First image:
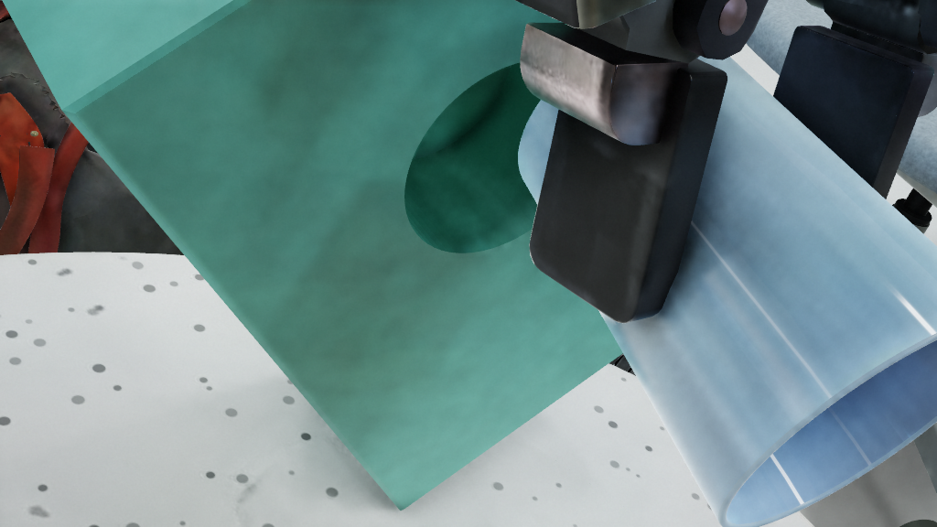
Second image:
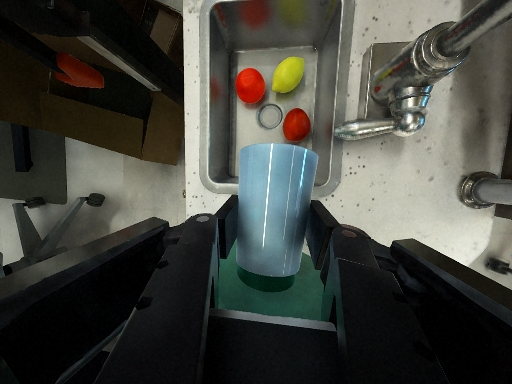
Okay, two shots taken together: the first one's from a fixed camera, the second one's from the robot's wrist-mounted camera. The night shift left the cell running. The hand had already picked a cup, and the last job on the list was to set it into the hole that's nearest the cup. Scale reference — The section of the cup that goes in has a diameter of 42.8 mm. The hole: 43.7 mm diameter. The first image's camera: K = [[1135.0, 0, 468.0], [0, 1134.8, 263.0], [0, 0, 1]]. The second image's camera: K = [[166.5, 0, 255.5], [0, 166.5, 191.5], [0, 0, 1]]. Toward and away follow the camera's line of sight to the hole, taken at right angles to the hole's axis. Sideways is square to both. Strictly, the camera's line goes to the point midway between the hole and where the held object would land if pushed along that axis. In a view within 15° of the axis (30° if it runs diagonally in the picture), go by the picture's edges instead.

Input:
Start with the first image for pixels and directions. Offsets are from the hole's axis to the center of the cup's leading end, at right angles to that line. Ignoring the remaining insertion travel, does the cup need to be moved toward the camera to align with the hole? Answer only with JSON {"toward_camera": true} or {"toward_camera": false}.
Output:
{"toward_camera": false}
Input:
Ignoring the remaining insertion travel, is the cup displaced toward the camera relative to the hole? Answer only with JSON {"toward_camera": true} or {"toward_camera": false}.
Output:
{"toward_camera": true}
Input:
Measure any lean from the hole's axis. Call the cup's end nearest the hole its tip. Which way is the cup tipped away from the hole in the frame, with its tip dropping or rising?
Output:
rising
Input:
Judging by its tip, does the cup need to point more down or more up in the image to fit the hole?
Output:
down
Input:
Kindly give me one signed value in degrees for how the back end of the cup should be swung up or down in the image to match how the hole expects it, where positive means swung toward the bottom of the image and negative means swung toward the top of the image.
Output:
-7.2°
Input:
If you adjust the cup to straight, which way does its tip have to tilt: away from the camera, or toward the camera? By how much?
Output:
Away from the camera, 6.2 degrees
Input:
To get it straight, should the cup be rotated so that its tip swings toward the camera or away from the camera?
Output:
Away from the camera
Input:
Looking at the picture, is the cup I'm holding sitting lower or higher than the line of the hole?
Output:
higher
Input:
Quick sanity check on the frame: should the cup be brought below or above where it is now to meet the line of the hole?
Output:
Below
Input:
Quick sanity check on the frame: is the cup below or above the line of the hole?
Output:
Above
